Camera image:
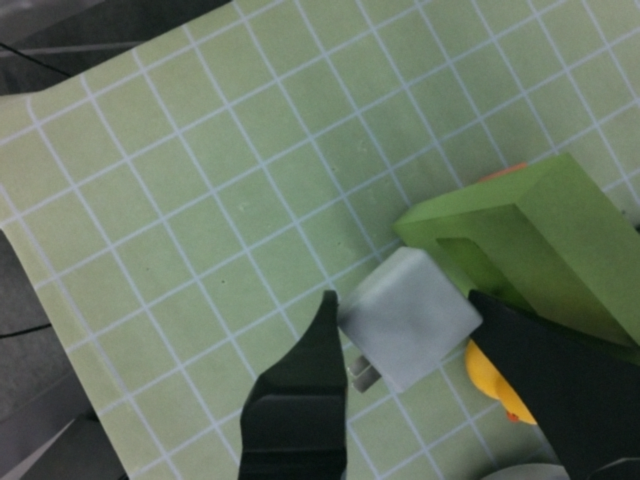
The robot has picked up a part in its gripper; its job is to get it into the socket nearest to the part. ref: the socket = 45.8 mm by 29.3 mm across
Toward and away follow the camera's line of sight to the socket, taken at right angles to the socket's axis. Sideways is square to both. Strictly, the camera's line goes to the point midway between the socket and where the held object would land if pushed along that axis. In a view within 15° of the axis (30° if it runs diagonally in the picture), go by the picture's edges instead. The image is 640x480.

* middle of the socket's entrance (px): (480, 272)
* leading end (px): (441, 277)
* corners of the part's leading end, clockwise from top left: (403, 244), (425, 247), (487, 319), (453, 302)
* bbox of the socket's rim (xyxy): [433, 237, 541, 317]
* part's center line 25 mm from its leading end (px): (403, 311)
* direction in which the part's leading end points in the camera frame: [0.75, -0.66, 0.00]
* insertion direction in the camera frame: [0.74, -0.67, 0.04]
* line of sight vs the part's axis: 76 degrees
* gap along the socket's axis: 14.4 mm
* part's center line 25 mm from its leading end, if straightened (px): (405, 312)
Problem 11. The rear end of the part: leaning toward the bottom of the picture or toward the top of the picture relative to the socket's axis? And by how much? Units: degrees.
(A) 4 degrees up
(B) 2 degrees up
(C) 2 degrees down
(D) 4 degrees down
B
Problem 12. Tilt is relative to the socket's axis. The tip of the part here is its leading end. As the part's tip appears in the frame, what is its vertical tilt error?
Tip tilted down
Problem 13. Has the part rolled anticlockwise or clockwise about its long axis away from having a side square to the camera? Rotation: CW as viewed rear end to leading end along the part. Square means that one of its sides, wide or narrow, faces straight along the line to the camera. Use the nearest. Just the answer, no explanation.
clockwise
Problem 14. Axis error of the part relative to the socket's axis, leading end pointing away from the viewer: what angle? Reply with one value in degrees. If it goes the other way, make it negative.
-2
